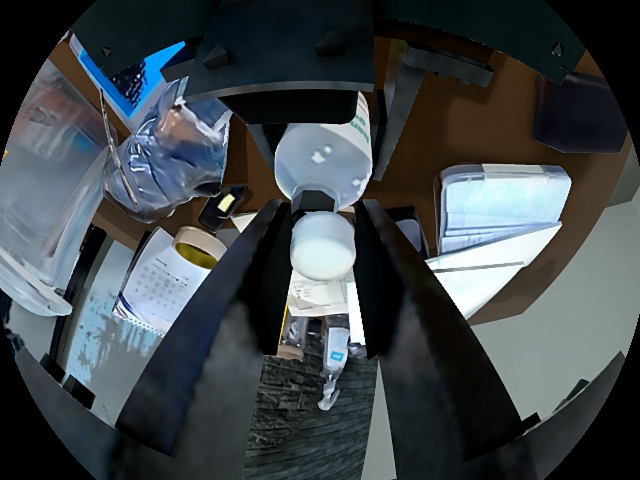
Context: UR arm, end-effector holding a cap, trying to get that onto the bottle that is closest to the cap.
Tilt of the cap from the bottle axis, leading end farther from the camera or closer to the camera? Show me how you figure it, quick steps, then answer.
If it were straight, the cap would be seen about 56° from end-on
It's seen about 40° from end-on
Its tail end leans 56 - 40 = 16° closer to the camera, so its leading end points farther from the camera
=> farther
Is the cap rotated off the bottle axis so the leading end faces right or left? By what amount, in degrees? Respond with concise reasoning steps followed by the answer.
Leading end at (322, 236)
10 mm back along its center line: (322, 256)
If it were straight, that would be at (319, 261)
The difference has a component of 2.1 px right
At about 3.02 px/mm, that's 2.1 / 3.02 = 0.7 mm
Its tail end leans asin(0.7 / 10) = 4° that way, so its leading end points left
=> 4° left
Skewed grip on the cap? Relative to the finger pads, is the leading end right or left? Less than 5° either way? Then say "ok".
ok
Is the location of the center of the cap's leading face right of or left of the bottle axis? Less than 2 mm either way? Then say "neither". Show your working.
Leading end at (322, 236), bottle at (311, 223)
Gap along the axis ≈ 4.0 mm
Pushed straight on, it lands at (324, 227)
Its miss has a component of 13.5 px right
Scale that way ≈ 2.72 px/mm
Offset = 13.5 / 2.72 = 5.0 mm
=> right
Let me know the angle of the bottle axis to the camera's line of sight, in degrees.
53
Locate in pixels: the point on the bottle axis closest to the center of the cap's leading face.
(309, 232)
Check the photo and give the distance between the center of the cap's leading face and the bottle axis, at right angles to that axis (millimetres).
5.0
